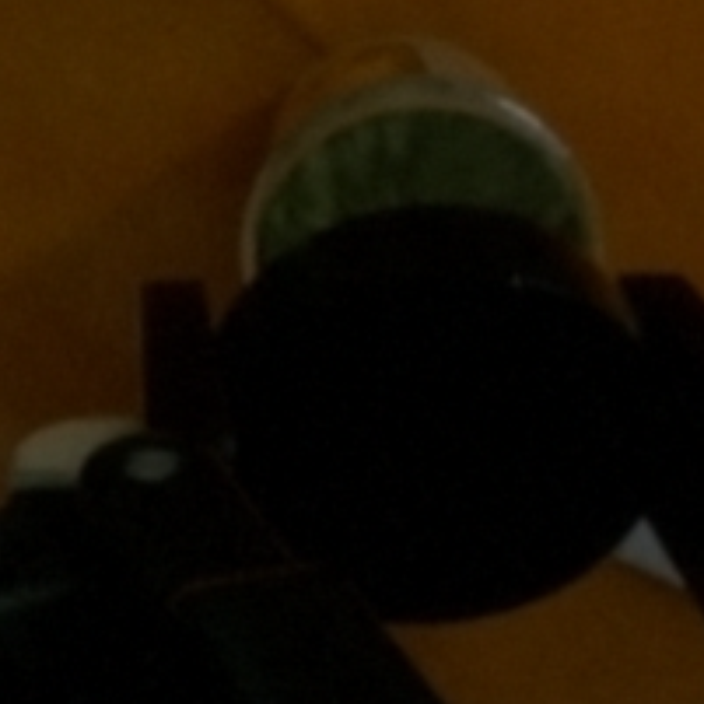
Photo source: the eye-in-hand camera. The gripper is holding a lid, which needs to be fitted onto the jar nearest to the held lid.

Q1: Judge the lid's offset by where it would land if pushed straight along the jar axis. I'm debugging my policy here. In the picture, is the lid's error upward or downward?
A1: Downward
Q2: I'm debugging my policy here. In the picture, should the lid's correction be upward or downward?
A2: Upward
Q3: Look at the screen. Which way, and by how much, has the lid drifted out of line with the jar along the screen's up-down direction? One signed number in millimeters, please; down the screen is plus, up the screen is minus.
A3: +8.3 mm
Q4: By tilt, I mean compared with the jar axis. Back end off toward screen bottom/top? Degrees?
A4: Toward screen bottom, 22°
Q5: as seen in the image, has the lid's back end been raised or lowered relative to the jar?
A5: it's been lowered.
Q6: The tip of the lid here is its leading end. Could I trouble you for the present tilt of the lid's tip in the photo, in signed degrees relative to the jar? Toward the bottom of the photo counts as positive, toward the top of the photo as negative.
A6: -22°
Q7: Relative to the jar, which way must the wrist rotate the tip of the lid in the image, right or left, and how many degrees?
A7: Right, 8 degrees
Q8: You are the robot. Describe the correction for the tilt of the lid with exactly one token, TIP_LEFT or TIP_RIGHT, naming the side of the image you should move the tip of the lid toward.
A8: TIP_RIGHT
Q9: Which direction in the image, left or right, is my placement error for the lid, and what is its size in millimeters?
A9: Left, 1.2 mm
